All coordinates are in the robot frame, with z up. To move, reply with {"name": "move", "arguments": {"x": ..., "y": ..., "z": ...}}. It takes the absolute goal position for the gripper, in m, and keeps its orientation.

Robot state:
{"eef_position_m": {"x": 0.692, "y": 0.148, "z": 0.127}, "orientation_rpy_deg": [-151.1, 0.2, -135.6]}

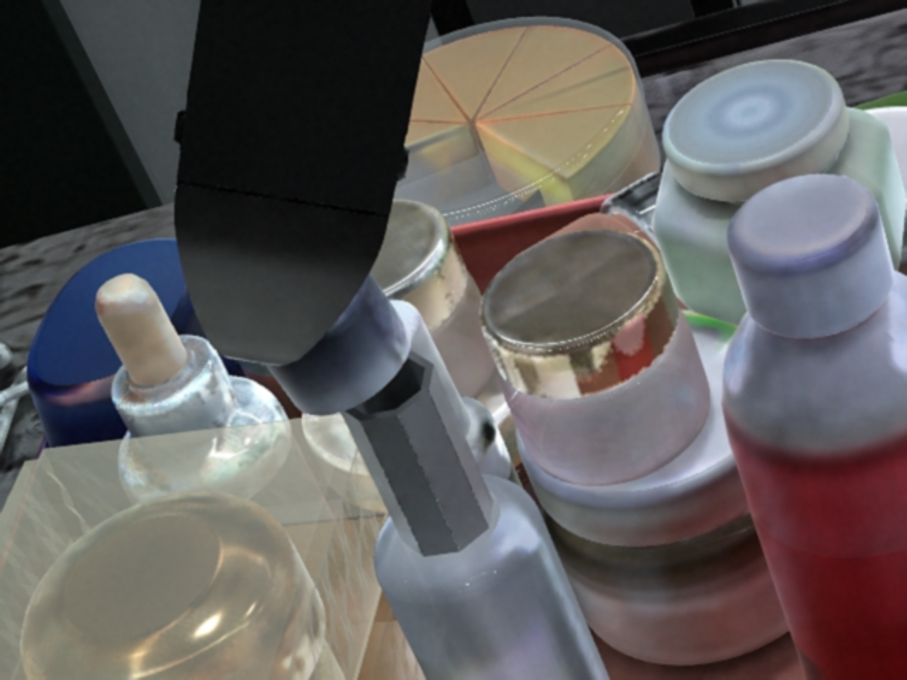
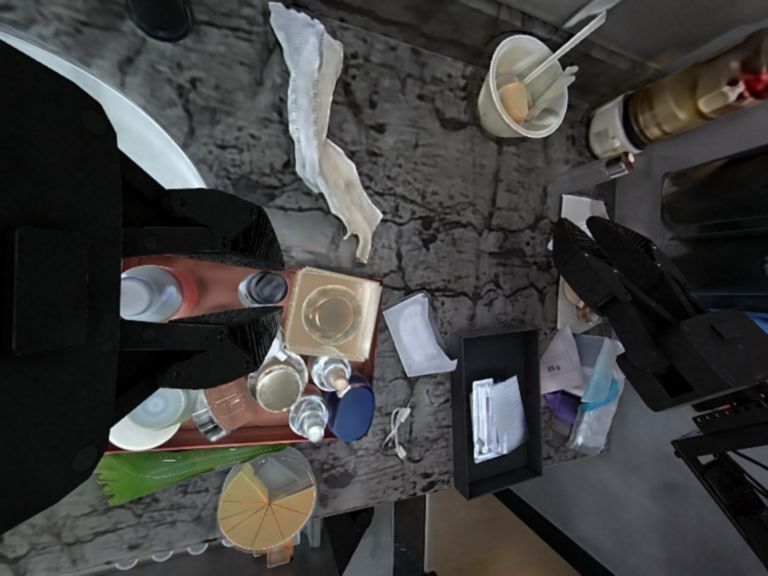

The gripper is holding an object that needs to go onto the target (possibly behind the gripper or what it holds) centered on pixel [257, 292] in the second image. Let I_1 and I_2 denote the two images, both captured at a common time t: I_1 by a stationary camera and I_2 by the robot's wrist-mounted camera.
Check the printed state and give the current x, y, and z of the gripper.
{"x": 0.692, "y": 0.148, "z": 0.127}
